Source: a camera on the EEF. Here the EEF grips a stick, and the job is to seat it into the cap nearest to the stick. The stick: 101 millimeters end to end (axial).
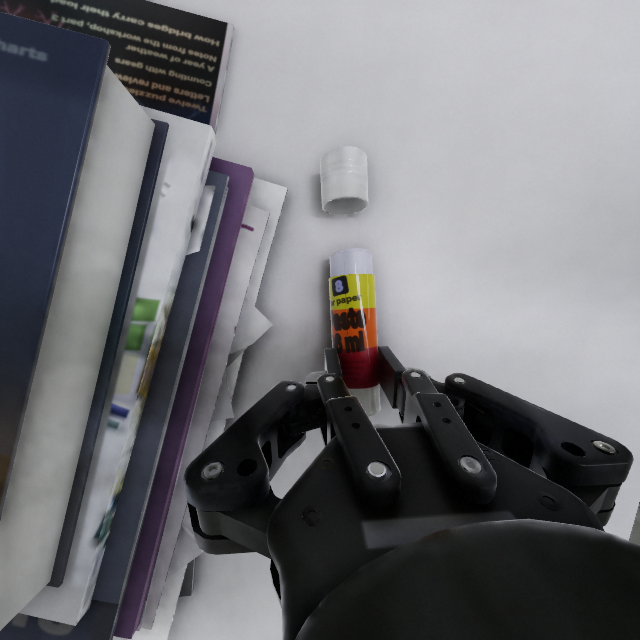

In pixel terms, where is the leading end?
[350, 252]

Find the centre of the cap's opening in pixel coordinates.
[344, 206]

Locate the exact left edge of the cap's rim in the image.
[323, 208]

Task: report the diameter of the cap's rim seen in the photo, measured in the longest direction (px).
43 px

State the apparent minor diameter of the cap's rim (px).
17 px

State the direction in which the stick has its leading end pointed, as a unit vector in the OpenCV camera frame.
[-0.05, -1.00, -0.02]

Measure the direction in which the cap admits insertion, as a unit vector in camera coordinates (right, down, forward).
[-0.04, -1.00, -0.03]

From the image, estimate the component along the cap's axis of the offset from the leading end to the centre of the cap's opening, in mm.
28.3 mm

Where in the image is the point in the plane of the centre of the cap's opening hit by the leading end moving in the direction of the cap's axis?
[348, 207]

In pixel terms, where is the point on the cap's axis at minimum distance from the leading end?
[346, 251]

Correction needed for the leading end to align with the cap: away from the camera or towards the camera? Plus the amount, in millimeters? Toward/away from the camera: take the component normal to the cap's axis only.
Towards, 2.1 mm

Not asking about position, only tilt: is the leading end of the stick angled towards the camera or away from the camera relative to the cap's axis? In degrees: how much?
Away, 0.5°

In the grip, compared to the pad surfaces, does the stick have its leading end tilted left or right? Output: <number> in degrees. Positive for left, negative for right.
1.3

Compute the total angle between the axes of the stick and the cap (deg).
0.8°
